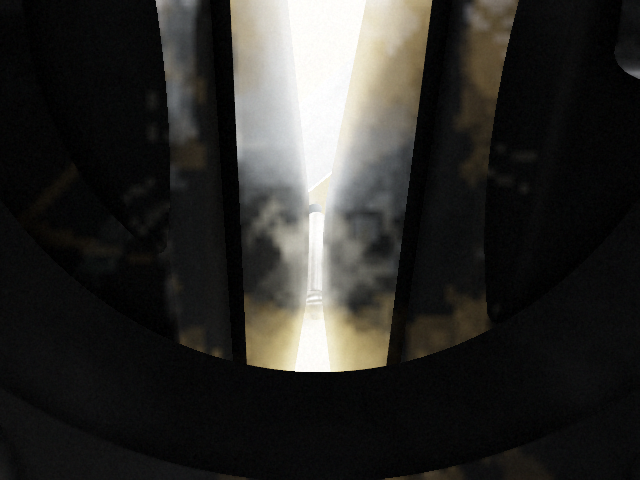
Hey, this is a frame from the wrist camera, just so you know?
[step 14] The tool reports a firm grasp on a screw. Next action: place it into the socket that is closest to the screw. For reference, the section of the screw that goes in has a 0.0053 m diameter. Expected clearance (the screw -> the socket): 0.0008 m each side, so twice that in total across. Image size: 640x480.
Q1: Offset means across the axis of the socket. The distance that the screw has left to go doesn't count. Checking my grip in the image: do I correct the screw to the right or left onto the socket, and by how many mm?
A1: Left, 0.8 mm

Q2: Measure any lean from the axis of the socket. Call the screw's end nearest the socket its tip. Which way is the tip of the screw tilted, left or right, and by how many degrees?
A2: Right, 25 degrees
